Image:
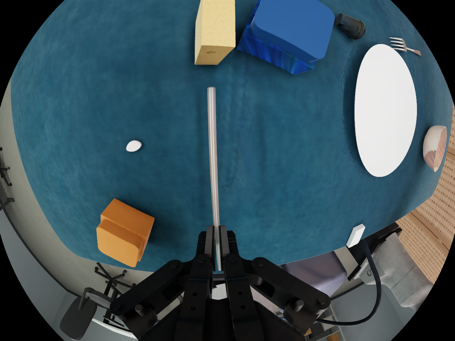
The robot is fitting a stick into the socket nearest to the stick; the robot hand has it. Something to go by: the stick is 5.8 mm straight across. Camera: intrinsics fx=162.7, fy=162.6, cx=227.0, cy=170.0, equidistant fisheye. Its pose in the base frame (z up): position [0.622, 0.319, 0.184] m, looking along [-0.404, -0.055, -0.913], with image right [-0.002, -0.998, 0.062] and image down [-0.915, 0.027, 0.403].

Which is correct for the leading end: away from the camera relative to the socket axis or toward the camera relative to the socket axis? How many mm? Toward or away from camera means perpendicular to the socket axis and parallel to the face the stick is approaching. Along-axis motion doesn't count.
Unclear from this view: probably between 7.0 mm toward and 5.0 mm away. I'd look again from closer, or from another side.

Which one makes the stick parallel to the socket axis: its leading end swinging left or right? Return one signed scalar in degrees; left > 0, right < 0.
0

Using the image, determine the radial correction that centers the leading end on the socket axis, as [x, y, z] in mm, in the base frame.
[0.0, 0.3, -1.7]

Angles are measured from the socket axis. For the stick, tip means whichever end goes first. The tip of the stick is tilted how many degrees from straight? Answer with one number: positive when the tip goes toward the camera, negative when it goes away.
-7°

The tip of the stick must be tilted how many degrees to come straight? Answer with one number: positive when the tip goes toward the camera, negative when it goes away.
+7°

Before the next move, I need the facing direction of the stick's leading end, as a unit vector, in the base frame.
[0.99, 0.01, -0.11]

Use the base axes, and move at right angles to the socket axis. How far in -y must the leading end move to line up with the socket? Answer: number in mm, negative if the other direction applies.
-0.3

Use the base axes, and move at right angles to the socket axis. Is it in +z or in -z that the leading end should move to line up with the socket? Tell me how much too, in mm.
Can't tell exactly from this view: probably between 5.0 mm -z and 6.0 mm +z. I'd look again from closer, or from another side.

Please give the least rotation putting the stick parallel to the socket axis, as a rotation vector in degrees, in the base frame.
[0, -7, 0]
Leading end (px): (211, 87)
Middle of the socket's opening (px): (210, 52)
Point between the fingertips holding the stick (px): (217, 237)
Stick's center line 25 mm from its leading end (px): (212, 121)
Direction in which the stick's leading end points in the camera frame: [-0.02, -0.95, -0.30]
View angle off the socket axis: 72 degrees
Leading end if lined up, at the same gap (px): (211, 87)
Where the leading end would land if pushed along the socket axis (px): (211, 51)
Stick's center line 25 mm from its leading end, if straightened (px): (211, 121)
